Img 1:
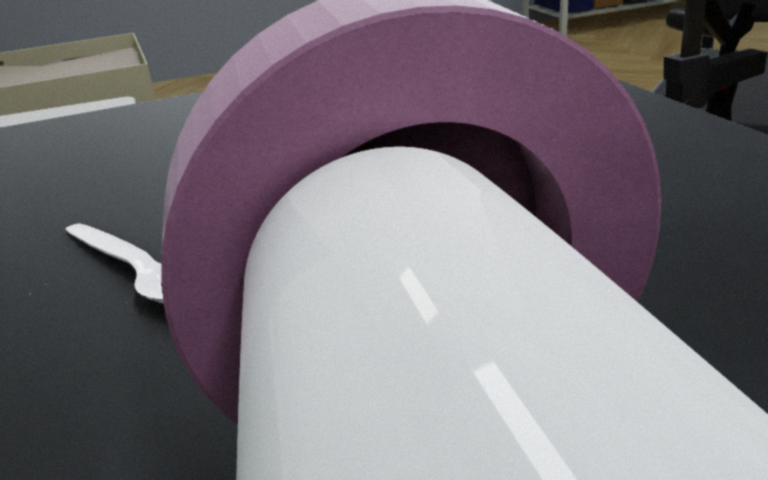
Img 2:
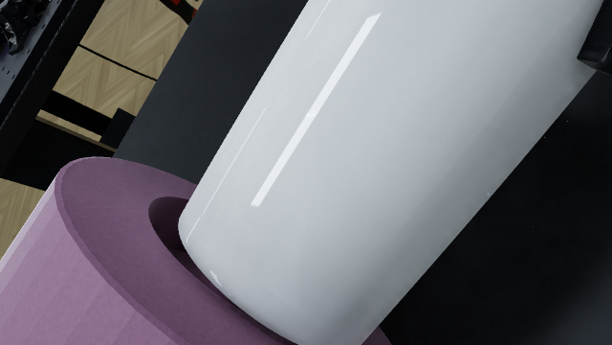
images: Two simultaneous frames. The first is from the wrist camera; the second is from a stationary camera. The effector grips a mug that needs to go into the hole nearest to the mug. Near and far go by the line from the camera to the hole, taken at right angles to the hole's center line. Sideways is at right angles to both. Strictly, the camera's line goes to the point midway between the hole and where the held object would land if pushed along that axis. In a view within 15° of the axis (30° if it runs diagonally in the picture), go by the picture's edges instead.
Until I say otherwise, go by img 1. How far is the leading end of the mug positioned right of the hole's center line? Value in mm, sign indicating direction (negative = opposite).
-10
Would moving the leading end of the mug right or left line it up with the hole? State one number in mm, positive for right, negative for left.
10
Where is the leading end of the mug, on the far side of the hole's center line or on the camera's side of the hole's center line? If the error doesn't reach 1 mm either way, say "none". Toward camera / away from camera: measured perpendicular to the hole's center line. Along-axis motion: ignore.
Camera's side
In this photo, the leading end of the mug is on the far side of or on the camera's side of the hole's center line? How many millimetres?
6 mm to the camera's side
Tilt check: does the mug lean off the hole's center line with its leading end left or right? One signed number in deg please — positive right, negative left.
0.9
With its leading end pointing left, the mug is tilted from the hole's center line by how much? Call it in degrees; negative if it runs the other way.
-0.9
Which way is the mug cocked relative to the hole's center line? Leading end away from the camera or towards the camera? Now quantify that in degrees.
0.3° towards
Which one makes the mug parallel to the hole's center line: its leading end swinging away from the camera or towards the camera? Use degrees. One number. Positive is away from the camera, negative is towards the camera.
0.3
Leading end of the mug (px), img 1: (385, 277)
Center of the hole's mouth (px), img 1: (429, 272)
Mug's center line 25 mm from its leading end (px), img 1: (412, 334)
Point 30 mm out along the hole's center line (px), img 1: (469, 338)
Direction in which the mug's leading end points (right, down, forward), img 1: [-0.22, -0.45, 0.86]
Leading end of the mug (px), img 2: (269, 277)
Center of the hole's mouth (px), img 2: (252, 260)
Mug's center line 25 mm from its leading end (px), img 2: (314, 214)
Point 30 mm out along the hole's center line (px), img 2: (301, 189)
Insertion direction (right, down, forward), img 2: [-0.57, 0.82, 0.04]
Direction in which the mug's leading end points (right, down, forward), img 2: [-0.58, 0.81, 0.04]
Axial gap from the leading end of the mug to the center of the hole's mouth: 2 mm
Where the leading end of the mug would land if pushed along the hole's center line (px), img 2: (266, 281)
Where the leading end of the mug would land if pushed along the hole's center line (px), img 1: (384, 274)
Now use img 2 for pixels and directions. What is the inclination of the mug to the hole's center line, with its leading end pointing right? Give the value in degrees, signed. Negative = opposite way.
-1.0
